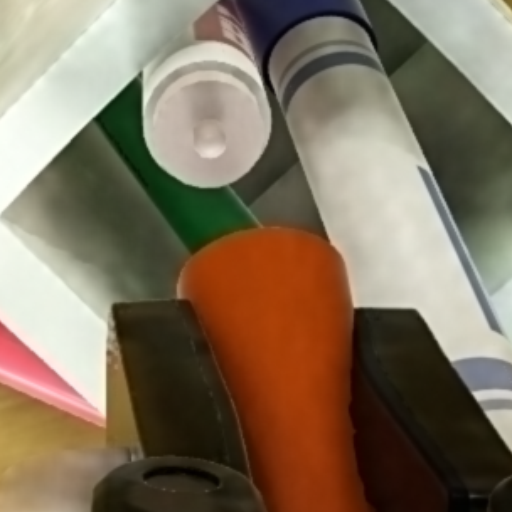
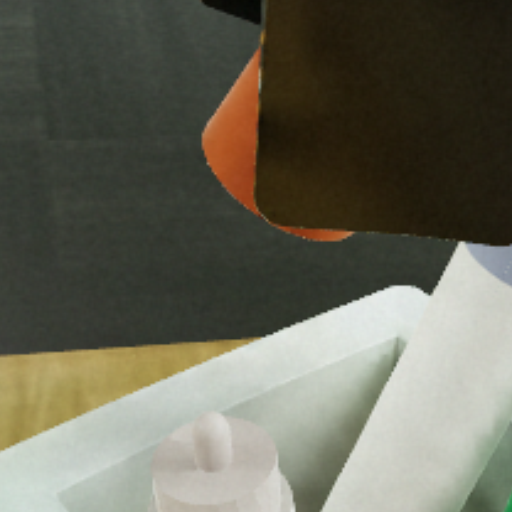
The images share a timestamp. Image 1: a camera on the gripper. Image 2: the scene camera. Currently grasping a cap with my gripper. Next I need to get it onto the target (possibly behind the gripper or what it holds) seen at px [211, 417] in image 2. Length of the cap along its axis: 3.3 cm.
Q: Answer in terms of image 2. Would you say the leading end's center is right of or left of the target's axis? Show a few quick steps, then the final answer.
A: Leading end at (280, 179), target at (211, 417)
Gap along the axis ≈ 25.3 mm
Pushed straight on, it lands at (263, 405)
Its miss has a component of 50.6 px right
Scale that way ≈ 10.6 px/mm
Offset = 50.6 / 10.6 = 4.8 mm
Final answer: Right
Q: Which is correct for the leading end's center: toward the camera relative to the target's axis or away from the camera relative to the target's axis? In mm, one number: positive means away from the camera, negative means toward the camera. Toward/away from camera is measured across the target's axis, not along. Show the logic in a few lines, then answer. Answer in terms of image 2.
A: Image 2: leading end at (280, 179), target at (211, 417)
Image 1: leading end at (261, 280), target at (211, 147)
Let g be the gap along the axis, d the offset away from image 2's camera, and s the offset to the right in image 2
s ≈ 4.8 mm
In image 2 it looks 20.7 mm out along the axis: 0.77 g + 0.64 d - 0.01 s = 20.7
In image 1 it looks 1.3 mm across the axis (right is positive): 0.99 d - 0.15 s = 1.3
Solving: g = 25.2 mm, d = 2.0 mm
Final answer: +2.0
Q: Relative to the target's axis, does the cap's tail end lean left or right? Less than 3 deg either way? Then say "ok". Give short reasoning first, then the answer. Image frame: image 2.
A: Leading end at (280, 179)
10 mm back along its center line: (340, 94)
If it were straight, that would be at (288, 77)
The difference has a component of 53.6 px right
At about 11.83 px/mm, that's 53.6 / 11.83 = 4.5 mm
Its tail end leans asin(4.5 / 10) = 27° that way, so its leading end points left
Final answer: Right
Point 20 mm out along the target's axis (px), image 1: (229, 215)
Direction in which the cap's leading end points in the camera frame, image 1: [0.01, -0.78, 0.62]
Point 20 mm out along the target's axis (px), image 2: (221, 240)
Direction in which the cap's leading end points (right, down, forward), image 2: [-0.56, 0.73, 0.38]
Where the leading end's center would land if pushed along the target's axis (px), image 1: (234, 186)
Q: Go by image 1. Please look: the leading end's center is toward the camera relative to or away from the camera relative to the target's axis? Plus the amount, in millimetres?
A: 5.0 mm away
